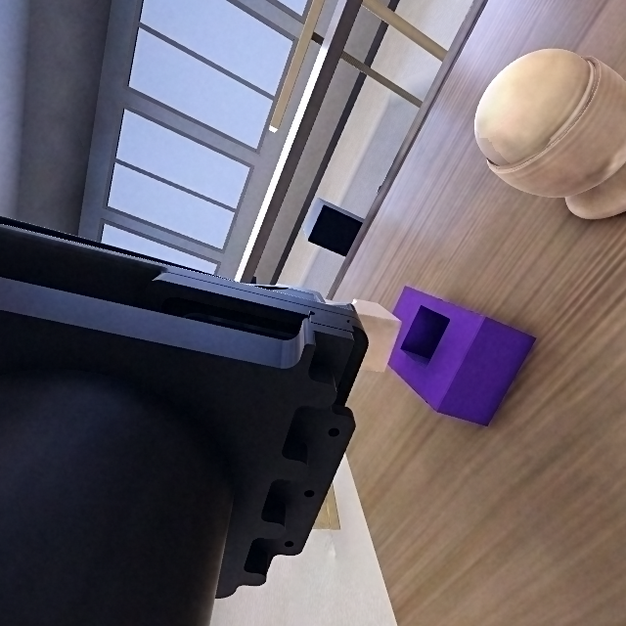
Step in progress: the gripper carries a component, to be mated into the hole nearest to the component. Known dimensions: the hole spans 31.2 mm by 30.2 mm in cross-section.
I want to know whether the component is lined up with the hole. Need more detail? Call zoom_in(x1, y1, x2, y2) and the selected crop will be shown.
zoom_in(310, 270, 480, 440)
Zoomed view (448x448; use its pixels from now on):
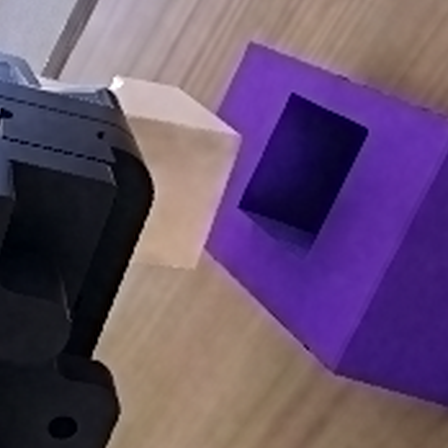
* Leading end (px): (189, 175)
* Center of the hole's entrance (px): (297, 172)
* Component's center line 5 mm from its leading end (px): (169, 171)
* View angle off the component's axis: 58°
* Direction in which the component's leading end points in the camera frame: [0.93, 0.17, 0.33]
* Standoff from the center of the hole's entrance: 27.3 mm
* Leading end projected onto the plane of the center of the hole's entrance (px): (293, 211)

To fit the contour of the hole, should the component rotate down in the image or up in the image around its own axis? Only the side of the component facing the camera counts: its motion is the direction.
Up

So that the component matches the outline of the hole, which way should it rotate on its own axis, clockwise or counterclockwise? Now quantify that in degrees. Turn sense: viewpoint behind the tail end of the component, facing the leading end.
Counterclockwise, 4°

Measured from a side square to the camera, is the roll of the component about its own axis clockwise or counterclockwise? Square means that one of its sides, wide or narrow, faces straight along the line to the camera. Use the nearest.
Clockwise

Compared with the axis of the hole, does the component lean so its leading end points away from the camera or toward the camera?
Away

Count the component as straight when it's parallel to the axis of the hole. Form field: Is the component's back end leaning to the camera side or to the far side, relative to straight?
The back end leans 2° to the camera side.

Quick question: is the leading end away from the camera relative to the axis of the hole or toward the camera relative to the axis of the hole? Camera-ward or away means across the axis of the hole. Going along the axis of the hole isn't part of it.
Toward

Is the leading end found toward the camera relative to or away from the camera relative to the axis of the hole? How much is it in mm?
Toward, 3.7 mm

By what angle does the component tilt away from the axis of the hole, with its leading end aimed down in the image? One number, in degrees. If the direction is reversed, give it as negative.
-8

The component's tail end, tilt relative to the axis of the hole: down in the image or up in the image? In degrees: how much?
Down, 8°
